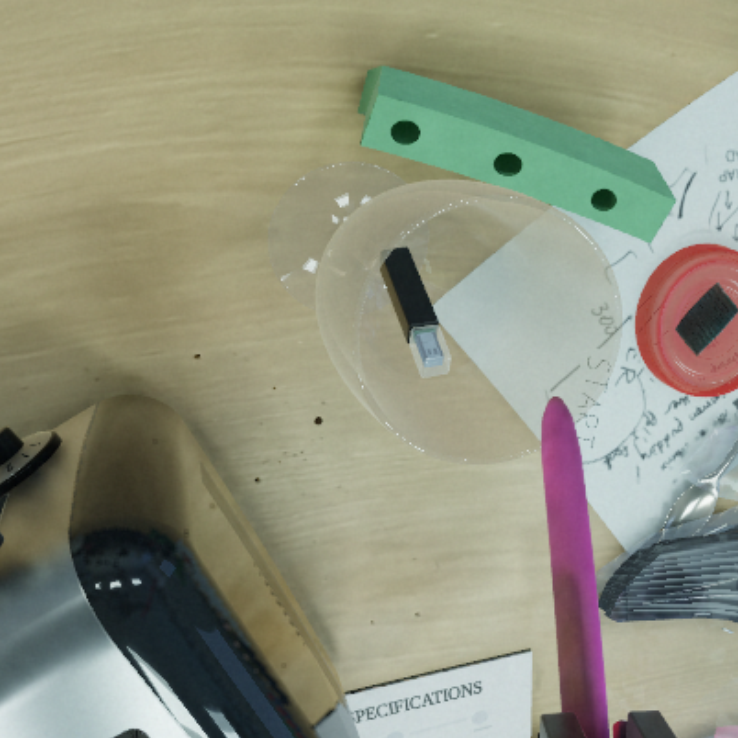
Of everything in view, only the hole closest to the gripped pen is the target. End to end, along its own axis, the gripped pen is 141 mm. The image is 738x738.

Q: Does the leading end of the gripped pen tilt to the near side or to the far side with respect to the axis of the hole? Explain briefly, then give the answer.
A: If it were straight, the gripped pen would be seen about 39° from end-on
It's seen about 52° from end-on
Its tail end leans 52 - 39 = 13° to the far side, so its leading end points to the near side
Final answer: Near side
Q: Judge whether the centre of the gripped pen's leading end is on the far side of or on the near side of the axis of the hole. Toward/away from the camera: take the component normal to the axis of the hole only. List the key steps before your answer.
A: Leading end at (555, 397), hole at (507, 164)
Gap along the axis ≈ 166.5 mm
Pushed straight in, it lands at (506, 160)
Its miss has a component of 4.6 px to the near side
Scale that way ≈ 2.13 px/mm
Offset = 4.6 / 2.13 = 2.2 mm
Final answer: Near side
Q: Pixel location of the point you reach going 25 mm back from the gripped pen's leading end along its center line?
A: (564, 477)
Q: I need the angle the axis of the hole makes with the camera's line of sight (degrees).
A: 22°
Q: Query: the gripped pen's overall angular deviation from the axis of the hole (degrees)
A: 13°
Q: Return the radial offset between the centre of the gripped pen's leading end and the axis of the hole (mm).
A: 2.2 mm
